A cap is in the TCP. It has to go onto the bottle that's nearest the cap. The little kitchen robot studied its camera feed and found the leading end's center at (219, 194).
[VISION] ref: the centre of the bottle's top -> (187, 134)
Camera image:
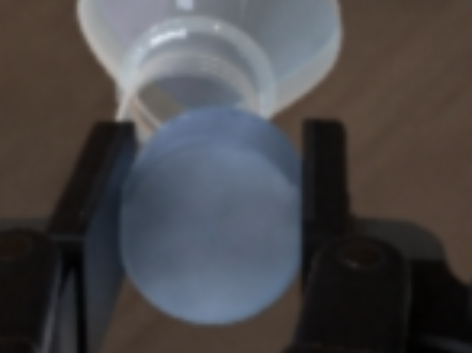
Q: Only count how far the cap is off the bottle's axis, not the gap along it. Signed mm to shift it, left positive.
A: 7.4 mm
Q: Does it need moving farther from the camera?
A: No.
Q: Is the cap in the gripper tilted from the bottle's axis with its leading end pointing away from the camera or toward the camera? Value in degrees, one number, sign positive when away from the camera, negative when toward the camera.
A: +14
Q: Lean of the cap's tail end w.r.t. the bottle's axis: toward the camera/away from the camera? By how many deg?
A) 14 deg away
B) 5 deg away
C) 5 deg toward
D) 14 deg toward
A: D
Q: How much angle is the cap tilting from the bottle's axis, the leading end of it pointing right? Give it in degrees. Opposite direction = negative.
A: +2
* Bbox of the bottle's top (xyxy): [115, 69, 258, 197]
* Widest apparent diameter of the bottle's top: 144 px
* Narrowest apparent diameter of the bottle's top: 126 px
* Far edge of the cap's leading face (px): (203, 281)
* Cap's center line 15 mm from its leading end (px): (211, 229)
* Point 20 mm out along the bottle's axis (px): (173, 200)
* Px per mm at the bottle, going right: 5.4
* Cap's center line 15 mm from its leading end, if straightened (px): (211, 251)
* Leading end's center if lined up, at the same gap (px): (177, 179)
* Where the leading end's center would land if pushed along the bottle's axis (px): (225, 148)
